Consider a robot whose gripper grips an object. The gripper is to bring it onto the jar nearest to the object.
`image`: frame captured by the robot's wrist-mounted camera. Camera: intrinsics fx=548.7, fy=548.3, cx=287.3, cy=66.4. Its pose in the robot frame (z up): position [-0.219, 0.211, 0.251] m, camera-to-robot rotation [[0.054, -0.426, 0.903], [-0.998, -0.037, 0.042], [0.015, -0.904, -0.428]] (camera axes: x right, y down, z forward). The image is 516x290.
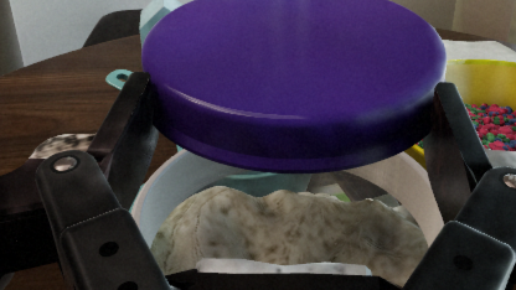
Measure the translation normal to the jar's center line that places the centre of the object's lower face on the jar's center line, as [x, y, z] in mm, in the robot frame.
[-31.6, -1.2, 0.0]
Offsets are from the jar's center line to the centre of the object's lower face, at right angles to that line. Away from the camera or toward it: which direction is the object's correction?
Toward the camera.
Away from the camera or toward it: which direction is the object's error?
Away from the camera.
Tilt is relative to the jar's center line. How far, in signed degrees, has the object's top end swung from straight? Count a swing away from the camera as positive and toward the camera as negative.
-4°
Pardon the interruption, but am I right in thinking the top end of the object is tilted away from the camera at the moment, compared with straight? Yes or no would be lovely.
No
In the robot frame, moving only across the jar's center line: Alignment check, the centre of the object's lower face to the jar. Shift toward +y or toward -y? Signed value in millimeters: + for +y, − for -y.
-1.2
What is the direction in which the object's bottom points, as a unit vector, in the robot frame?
[0.07, 0.00, -1.00]
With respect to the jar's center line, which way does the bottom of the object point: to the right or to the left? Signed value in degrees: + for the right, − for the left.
0
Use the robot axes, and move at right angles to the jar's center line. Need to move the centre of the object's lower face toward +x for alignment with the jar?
No
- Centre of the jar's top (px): (291,197)
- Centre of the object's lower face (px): (293,76)
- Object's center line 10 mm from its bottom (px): (293,48)
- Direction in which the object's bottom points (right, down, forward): [-0.01, 0.87, 0.49]
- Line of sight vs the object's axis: 60°
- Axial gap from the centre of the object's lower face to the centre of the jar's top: 22.5 mm
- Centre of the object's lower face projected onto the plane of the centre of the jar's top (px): (292,136)
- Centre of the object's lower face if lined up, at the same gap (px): (292,129)
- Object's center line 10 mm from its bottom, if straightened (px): (294,47)
